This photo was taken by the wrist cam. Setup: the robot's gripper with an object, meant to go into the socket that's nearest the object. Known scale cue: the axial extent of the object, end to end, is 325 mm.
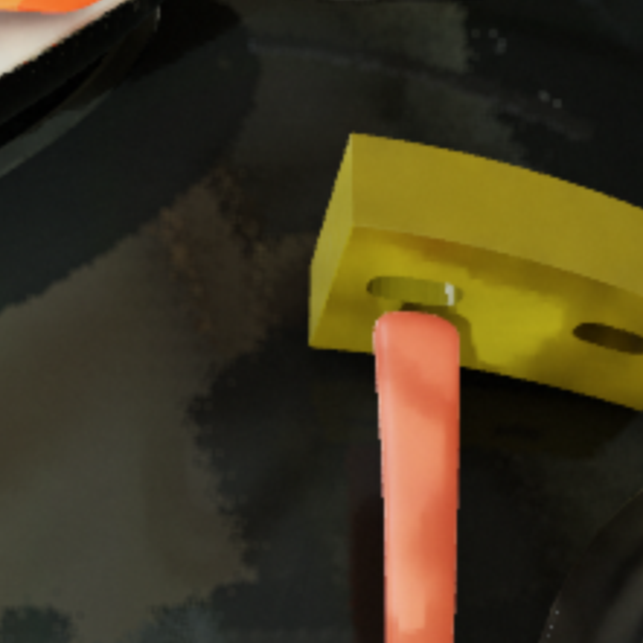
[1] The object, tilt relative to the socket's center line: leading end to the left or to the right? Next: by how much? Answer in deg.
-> Left, 1°
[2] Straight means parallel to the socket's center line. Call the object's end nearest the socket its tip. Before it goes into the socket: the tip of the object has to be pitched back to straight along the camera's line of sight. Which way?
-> Away from the lens
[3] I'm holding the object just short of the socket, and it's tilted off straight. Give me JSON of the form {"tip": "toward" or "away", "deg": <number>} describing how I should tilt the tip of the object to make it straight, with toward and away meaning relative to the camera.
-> {"tip": "away", "deg": 3}
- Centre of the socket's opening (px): (415, 290)
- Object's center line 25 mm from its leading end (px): (418, 407)
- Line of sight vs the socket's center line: 58°
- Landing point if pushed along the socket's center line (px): (414, 286)
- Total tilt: 3°
